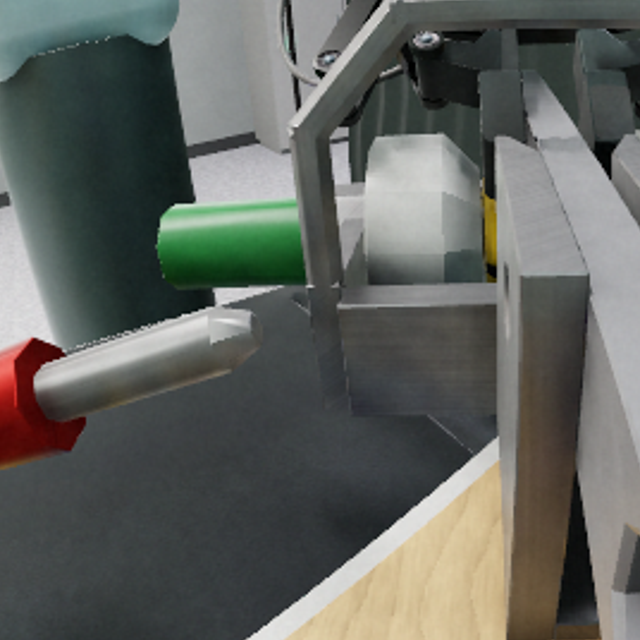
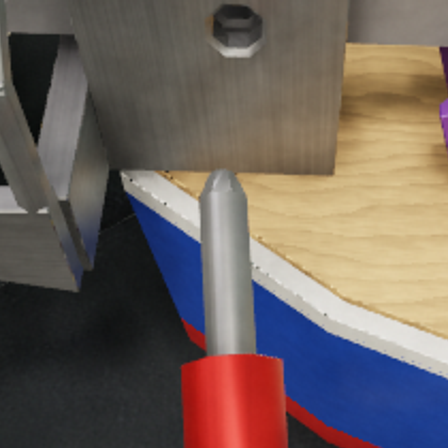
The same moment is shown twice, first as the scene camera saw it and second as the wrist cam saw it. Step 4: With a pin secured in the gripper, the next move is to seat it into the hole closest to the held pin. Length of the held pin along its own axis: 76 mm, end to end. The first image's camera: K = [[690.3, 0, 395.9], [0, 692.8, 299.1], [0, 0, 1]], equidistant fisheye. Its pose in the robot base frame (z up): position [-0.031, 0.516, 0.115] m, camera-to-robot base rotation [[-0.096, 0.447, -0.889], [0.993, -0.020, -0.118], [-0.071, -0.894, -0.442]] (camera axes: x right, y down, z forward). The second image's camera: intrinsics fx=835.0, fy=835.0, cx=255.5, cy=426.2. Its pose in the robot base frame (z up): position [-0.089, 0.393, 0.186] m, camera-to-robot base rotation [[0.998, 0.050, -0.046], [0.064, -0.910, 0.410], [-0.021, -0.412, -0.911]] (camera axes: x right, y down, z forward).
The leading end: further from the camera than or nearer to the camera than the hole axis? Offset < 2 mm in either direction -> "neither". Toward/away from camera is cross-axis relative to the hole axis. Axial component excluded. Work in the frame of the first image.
neither
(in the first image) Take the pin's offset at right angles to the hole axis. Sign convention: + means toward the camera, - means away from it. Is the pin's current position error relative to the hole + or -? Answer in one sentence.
The error is -.
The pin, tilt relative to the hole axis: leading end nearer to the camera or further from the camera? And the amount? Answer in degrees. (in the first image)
Nearer, 1 degree
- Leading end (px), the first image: [257, 328]
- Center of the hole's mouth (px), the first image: [507, 307]
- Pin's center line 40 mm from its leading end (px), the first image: [19, 404]
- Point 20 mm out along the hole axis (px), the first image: [340, 311]
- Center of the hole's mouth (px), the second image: [236, 30]
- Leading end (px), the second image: [221, 174]
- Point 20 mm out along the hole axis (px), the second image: [228, 115]
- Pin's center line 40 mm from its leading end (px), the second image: [234, 407]
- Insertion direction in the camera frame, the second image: [0.06, -0.91, 0.41]
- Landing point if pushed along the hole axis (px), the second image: [235, 41]
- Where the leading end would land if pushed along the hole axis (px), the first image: [507, 322]
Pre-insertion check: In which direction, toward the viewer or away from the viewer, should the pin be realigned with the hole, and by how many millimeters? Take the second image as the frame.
Toward the viewer, 2.3 mm
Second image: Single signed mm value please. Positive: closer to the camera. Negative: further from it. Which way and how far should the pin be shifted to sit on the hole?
2.3
